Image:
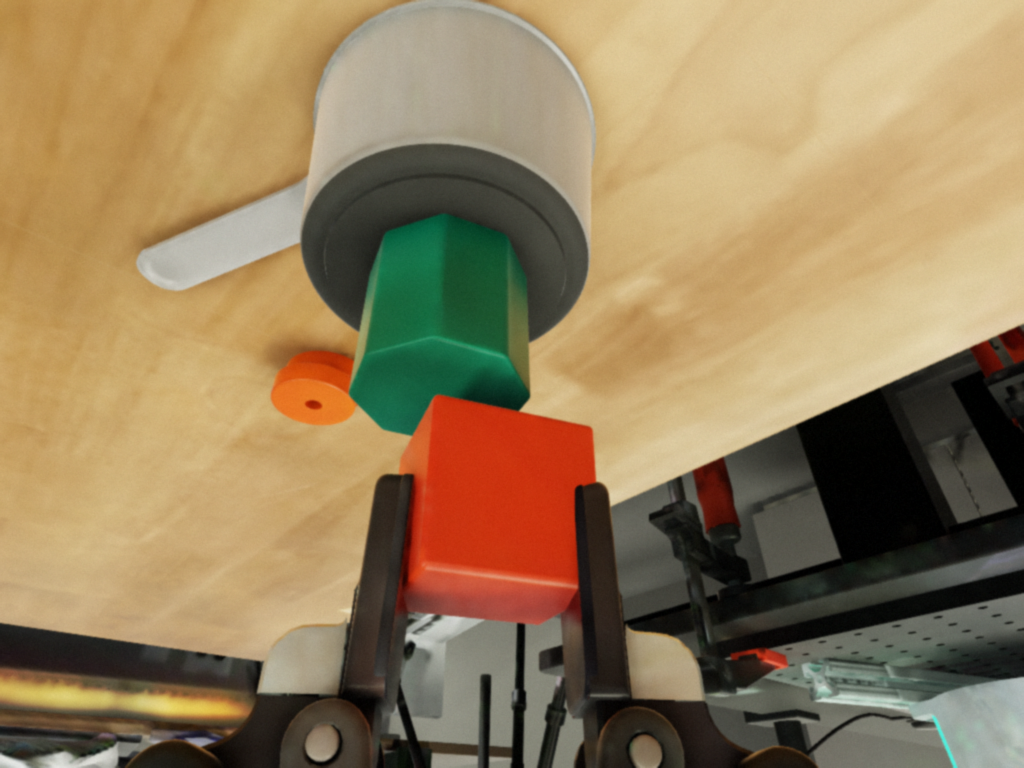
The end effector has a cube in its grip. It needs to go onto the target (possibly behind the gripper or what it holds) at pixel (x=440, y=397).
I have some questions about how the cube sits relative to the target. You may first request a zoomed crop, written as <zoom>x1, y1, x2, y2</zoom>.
<zoom>270, 150, 800, 680</zoom>
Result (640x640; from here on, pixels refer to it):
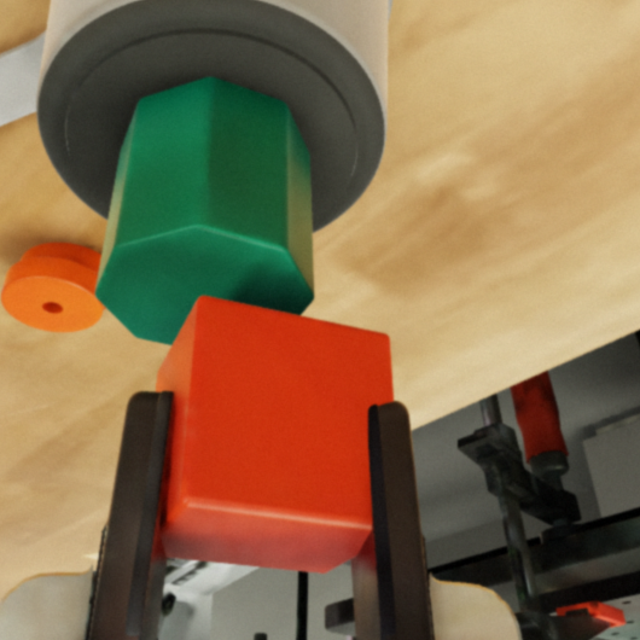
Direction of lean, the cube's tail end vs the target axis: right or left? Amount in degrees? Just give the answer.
left, 0.6°
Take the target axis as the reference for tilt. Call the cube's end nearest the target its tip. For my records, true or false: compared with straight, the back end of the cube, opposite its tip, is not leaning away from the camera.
False
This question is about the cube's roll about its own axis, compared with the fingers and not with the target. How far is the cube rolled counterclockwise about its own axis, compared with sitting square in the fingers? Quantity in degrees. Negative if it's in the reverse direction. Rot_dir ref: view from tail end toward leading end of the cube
-17.0
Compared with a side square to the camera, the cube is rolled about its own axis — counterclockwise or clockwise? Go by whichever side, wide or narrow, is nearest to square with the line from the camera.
clockwise
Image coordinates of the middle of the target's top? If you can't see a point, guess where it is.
(205, 298)
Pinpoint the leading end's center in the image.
(269, 351)
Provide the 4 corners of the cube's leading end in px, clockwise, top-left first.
(199, 289), (393, 330), (324, 399), (156, 369)
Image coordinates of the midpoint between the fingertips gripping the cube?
(266, 420)
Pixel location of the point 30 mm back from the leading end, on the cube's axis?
(265, 525)
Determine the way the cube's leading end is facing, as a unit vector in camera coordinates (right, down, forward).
[0.01, -0.83, 0.56]
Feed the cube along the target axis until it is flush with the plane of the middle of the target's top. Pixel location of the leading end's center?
(270, 300)
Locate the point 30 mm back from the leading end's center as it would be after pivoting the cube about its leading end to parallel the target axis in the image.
(267, 523)
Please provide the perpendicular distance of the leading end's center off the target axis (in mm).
11.8 mm
